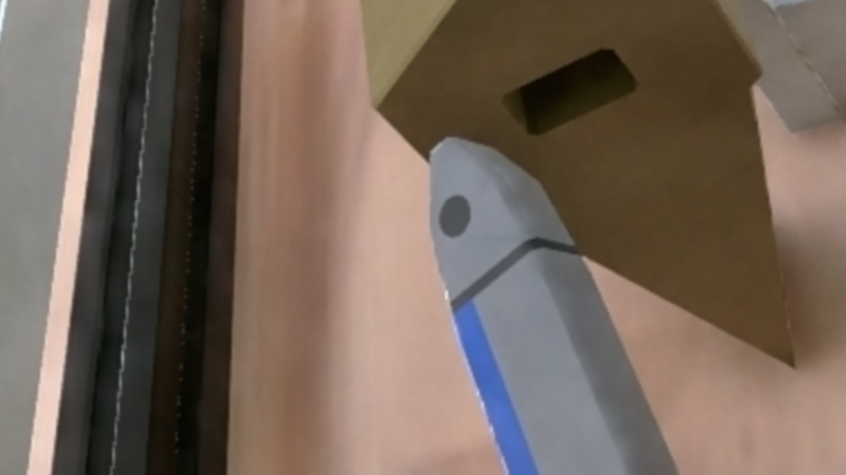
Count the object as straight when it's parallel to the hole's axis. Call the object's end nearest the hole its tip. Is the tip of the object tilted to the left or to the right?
The tip is tilted to the left.

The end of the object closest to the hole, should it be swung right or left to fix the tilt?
It should be swung right.

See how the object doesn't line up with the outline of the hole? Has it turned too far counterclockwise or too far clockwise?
counterclockwise

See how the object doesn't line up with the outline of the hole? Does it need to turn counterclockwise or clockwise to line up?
clockwise

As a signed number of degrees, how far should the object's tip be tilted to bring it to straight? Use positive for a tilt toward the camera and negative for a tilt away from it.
-9°

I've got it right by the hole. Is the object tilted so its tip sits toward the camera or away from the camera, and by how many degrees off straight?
Tip toward the camera, 9°

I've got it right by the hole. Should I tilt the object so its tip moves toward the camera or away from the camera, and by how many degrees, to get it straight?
Tip away from the camera, 9°

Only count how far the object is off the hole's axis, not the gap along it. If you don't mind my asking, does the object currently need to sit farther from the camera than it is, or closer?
farther

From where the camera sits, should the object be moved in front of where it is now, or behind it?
behind

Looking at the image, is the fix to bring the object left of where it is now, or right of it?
The fix is to bring it right.

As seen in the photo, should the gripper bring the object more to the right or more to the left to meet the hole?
It should bring it more to the right.

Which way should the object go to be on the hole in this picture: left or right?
right
